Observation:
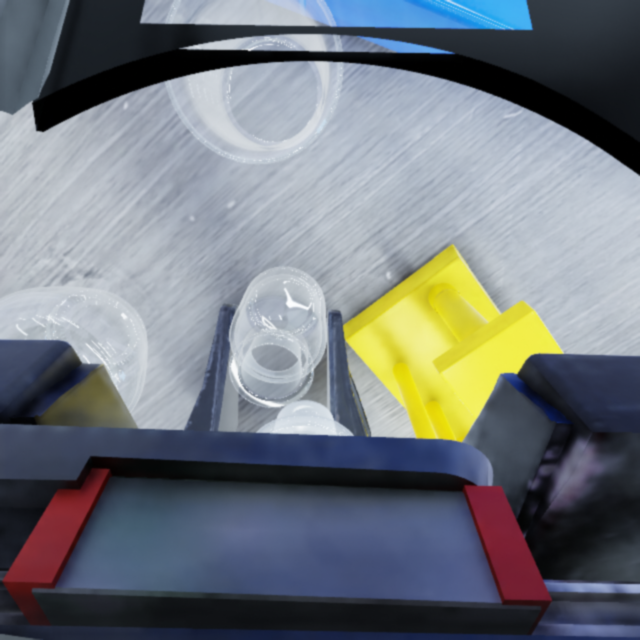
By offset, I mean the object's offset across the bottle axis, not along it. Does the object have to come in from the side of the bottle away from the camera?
Yes

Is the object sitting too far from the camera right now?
Yes

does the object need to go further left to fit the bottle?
yes

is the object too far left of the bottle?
no

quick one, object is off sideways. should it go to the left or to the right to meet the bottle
to the left
